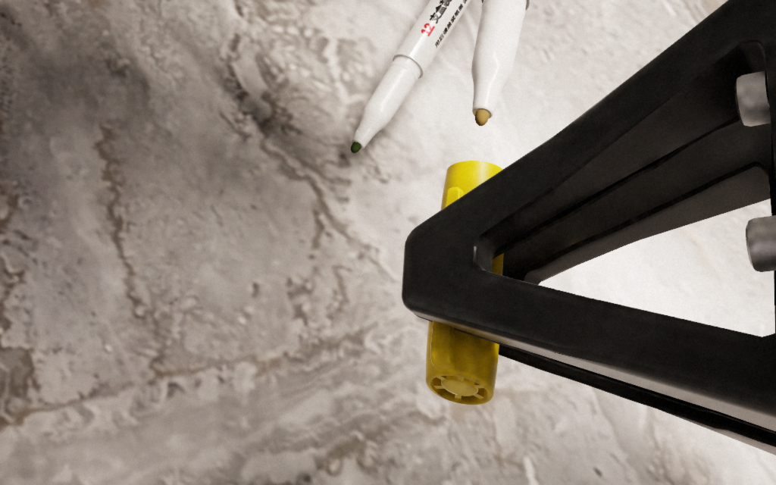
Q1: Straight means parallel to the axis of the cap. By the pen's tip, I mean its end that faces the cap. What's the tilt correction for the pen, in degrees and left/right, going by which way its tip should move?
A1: 6° right

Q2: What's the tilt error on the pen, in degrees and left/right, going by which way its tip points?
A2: 6° left

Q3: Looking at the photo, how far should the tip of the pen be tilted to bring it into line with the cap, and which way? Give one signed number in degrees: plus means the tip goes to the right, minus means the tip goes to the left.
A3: 6°

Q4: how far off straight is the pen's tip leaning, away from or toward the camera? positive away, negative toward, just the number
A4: -11°

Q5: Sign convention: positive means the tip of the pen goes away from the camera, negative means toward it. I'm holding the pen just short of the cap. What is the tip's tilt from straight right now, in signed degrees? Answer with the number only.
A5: -11

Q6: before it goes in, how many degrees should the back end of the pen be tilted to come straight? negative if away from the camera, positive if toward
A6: +11°
